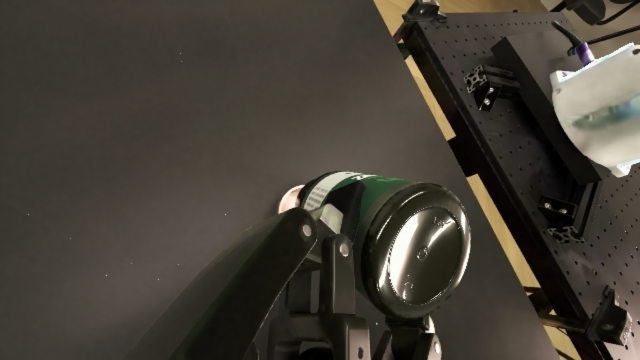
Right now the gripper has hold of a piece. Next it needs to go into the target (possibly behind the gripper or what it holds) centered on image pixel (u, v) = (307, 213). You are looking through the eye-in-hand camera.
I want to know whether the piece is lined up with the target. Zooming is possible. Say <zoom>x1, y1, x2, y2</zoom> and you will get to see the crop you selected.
<zoom>240, 50, 480, 290</zoom>
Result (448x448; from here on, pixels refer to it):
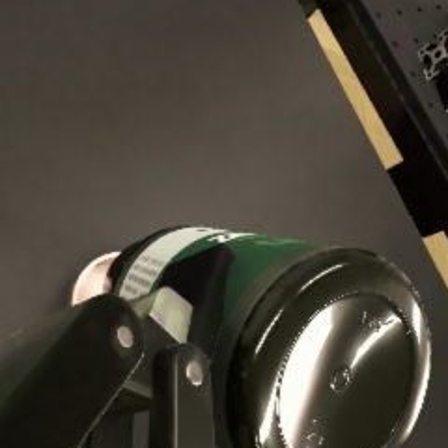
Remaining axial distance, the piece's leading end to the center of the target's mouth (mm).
Unclear from this far: roughly 11 to 34 mm. A closer look would help.
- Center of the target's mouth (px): (126, 304)
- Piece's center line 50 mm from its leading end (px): (209, 317)
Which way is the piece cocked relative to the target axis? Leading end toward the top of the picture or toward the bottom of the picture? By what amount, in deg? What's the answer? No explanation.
Up, 24°
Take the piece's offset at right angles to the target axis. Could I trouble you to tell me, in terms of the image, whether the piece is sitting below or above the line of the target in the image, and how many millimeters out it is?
Above, 4 mm
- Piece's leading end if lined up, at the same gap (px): (136, 297)
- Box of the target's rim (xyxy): [76, 255, 173, 356]
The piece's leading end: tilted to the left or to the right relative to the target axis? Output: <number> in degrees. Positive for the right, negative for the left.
-6
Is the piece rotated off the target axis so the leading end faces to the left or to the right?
Left
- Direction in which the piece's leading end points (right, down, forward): [-0.42, -0.10, 0.90]
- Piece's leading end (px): (151, 290)
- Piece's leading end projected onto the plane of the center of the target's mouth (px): (140, 296)
